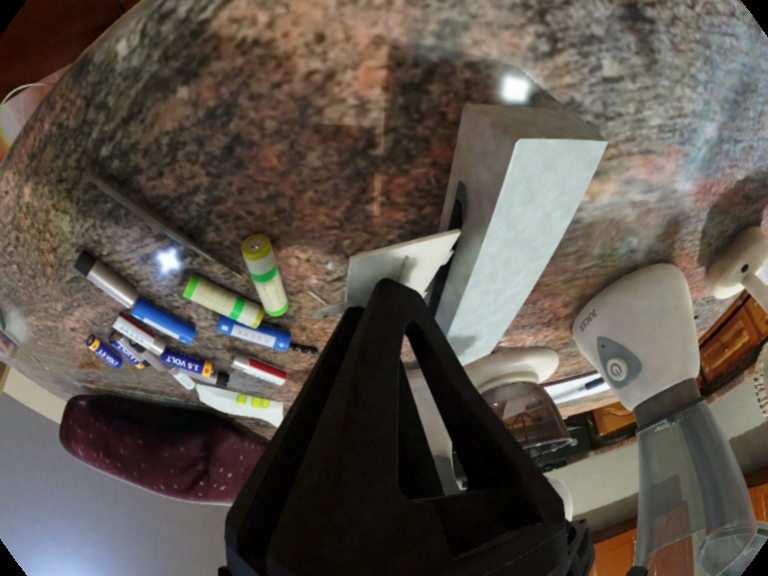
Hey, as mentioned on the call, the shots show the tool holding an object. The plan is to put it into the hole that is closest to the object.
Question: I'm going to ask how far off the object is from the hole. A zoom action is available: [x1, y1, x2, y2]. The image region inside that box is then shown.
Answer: [300, 120, 540, 360]
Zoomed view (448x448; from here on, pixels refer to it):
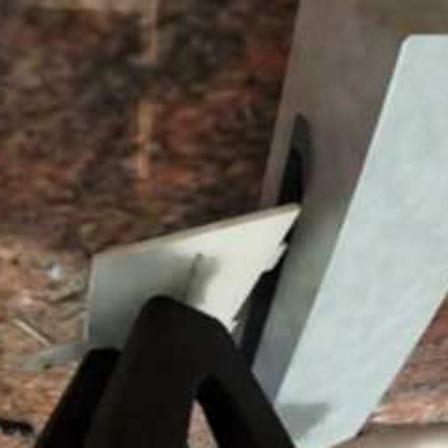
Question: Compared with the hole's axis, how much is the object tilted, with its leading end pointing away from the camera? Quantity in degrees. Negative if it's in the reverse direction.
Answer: 1
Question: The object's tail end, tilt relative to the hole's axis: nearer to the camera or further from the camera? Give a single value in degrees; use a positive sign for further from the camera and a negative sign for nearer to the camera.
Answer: -1
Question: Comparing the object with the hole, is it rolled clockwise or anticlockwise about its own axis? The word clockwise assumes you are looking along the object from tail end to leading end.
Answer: clockwise
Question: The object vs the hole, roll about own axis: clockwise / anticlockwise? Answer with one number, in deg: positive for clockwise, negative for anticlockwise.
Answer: 14
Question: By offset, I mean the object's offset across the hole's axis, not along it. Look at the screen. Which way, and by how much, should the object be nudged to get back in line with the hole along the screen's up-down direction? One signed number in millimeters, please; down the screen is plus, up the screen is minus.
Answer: -0.7 mm
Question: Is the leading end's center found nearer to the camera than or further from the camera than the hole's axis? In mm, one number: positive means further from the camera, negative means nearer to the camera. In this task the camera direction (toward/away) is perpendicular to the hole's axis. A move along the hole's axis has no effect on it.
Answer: 2.6
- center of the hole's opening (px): (265, 287)
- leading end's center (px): (253, 294)
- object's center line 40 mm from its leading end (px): (45, 359)
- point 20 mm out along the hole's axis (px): (165, 317)
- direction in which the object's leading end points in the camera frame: [0.91, -0.28, 0.30]
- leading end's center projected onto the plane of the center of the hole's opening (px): (260, 292)
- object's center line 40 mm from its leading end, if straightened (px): (44, 358)
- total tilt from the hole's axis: 1°
